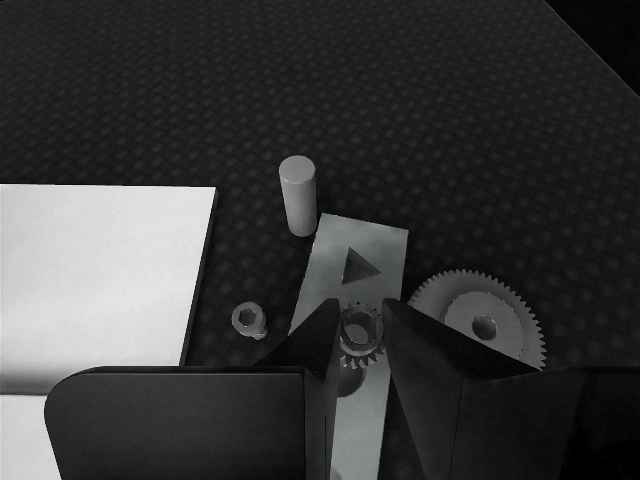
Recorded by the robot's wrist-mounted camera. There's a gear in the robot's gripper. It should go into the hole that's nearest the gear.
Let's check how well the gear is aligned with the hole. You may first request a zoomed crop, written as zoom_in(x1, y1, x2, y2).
zoom_in(250, 210, 430, 390)
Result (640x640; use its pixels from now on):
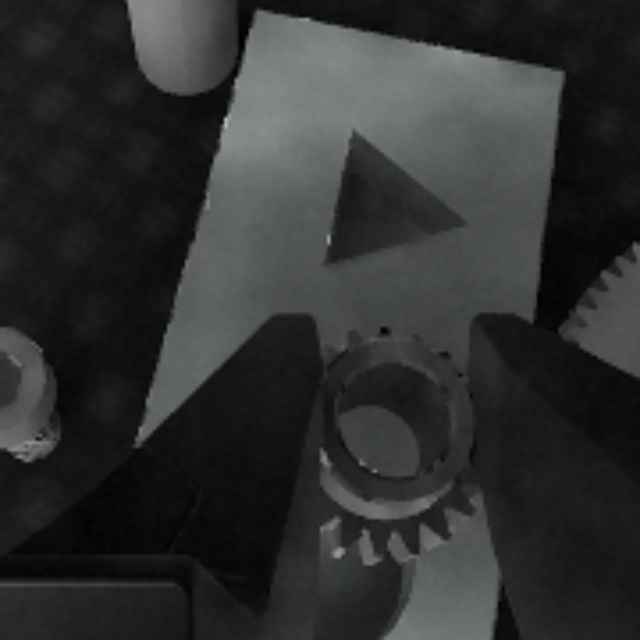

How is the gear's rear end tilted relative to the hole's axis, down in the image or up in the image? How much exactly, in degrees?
down, 1.3°

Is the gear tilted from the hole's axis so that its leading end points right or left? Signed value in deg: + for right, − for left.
-0.7

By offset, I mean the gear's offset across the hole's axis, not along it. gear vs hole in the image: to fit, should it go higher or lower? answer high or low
low

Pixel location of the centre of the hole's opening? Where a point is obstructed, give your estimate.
[312, 552]

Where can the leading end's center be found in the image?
[371, 454]

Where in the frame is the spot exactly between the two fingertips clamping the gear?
[375, 368]

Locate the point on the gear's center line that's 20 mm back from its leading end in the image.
[394, 419]

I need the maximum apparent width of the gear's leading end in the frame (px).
217 px

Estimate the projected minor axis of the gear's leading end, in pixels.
203 px

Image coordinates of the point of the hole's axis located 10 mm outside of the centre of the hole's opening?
[317, 541]

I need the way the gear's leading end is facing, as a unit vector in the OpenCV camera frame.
[-0.01, 0.44, 0.90]

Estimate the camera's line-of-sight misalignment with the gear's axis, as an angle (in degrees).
11.0°

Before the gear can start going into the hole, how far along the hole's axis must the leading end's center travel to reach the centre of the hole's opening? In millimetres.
Hard to tell when looking along the axis: about 10 to 25 mm. A side view would help.

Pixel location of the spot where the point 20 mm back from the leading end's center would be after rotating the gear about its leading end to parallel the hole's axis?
[391, 414]

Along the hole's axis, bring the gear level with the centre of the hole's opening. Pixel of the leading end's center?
[360, 475]
